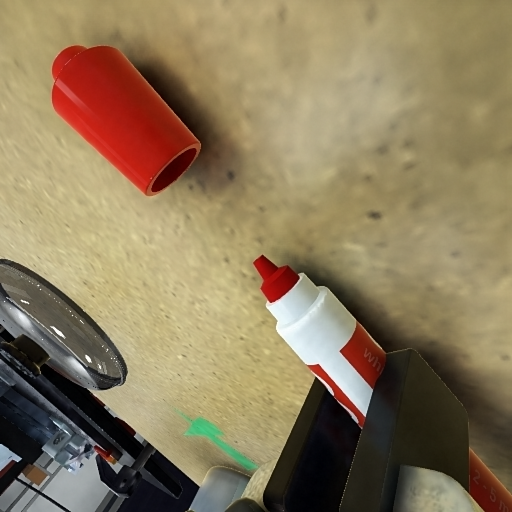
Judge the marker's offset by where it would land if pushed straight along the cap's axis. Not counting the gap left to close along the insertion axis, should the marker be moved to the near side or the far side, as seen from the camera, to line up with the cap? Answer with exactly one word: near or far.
near
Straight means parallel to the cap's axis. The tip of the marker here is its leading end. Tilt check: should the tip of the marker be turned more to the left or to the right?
left
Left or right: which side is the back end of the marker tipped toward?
Left
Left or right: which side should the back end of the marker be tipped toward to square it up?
Right
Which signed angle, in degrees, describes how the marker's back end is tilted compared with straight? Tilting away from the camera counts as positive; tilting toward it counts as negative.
-6°
